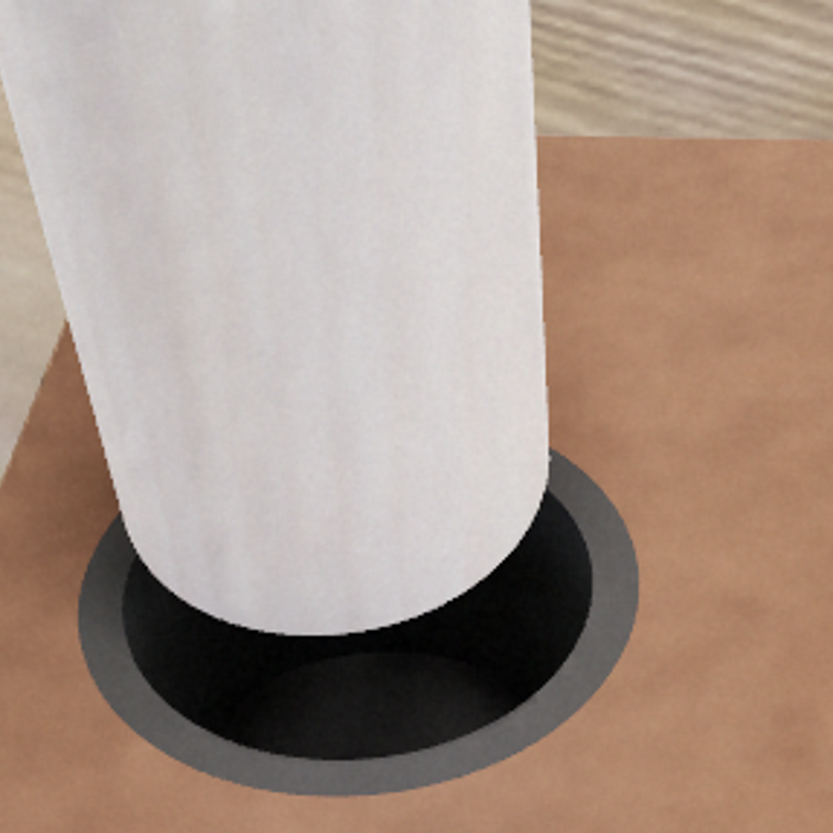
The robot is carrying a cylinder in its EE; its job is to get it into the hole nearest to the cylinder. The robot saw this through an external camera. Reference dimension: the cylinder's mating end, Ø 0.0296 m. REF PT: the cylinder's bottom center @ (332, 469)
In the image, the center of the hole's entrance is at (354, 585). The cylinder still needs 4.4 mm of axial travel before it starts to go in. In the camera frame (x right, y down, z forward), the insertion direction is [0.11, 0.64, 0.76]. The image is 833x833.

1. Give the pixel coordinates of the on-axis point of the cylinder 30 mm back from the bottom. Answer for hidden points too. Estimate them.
(277, 113)

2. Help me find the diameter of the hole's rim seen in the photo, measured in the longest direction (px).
471 px

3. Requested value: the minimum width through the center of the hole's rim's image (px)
325 px

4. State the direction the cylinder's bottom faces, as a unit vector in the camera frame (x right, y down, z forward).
[0.14, 0.55, 0.82]

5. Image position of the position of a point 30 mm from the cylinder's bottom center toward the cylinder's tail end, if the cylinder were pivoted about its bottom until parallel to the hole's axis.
(291, 78)

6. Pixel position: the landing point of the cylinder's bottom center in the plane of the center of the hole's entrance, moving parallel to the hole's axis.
(337, 517)

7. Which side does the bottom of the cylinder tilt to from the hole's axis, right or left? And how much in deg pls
Right, 1.9 degrees

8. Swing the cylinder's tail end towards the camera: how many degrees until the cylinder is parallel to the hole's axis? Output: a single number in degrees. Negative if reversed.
-6.1

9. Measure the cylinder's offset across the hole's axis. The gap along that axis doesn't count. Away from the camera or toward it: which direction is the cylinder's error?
Away from the camera.

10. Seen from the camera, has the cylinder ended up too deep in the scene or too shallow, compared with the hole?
Too deep
